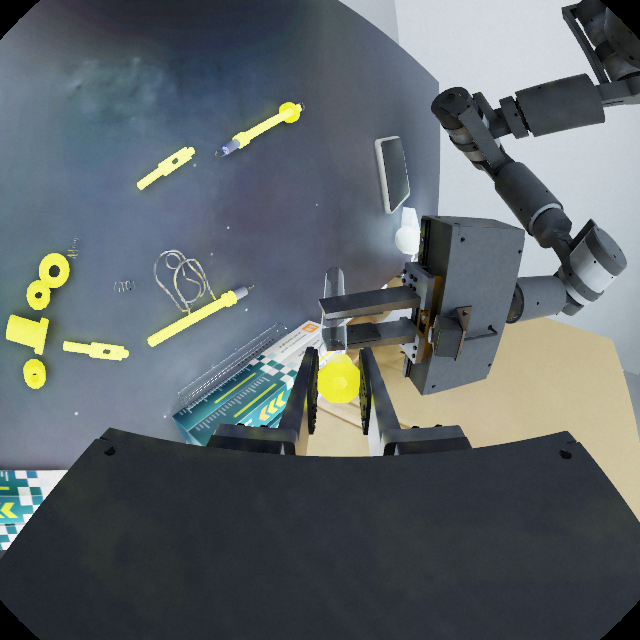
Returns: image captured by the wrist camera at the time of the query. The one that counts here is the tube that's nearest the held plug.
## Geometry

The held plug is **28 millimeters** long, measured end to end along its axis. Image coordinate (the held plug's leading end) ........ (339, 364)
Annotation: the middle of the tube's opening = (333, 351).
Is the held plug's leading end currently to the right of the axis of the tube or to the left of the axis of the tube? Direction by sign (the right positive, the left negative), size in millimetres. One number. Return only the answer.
4.1

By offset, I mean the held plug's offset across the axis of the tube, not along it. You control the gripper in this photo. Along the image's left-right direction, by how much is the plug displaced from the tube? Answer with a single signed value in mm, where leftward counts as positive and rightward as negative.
-4.1 mm

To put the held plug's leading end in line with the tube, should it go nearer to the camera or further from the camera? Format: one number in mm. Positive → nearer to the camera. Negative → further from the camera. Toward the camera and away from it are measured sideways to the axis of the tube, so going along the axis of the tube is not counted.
-0.1

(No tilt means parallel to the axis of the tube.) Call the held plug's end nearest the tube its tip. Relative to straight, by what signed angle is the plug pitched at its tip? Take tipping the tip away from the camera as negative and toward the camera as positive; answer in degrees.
-17°

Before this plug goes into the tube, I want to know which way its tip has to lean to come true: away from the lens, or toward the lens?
Toward the lens

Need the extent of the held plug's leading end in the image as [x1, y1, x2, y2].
[326, 352, 352, 376]

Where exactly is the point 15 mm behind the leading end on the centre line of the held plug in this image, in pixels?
(339, 374)

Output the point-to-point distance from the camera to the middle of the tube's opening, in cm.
19.3 cm

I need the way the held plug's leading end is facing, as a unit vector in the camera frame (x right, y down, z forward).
[0.06, -0.20, 0.98]

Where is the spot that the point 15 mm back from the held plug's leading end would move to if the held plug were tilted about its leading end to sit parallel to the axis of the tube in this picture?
(339, 380)

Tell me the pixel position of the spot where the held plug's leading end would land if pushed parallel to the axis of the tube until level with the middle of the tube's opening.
(339, 351)
